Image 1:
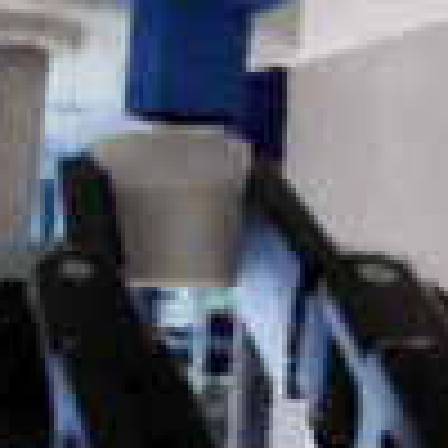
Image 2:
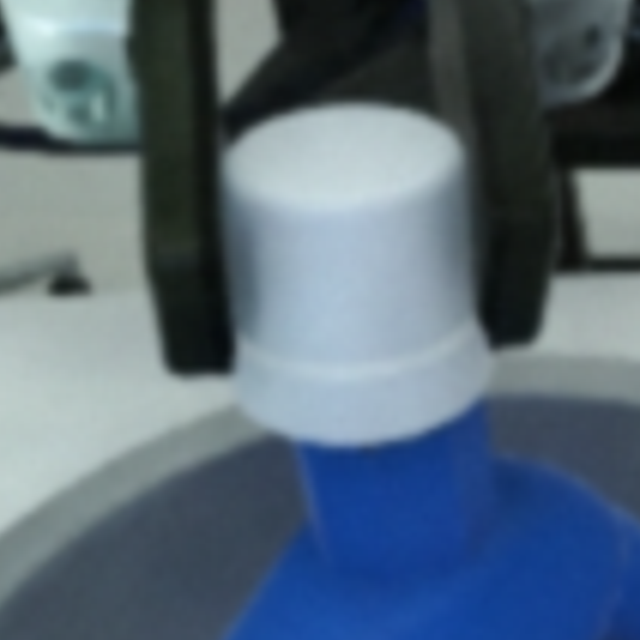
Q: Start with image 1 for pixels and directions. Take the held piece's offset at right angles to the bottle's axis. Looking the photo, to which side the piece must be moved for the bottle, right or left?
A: Right
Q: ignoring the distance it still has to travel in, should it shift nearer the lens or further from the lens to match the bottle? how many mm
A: nearer the lens, 2 mm
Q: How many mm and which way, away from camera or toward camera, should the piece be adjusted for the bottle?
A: 2 mm toward the camera.
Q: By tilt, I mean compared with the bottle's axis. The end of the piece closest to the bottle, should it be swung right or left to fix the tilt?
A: It should be swung right.
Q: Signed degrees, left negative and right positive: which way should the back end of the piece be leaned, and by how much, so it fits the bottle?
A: -4°
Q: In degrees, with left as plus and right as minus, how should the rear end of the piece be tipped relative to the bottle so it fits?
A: +4°
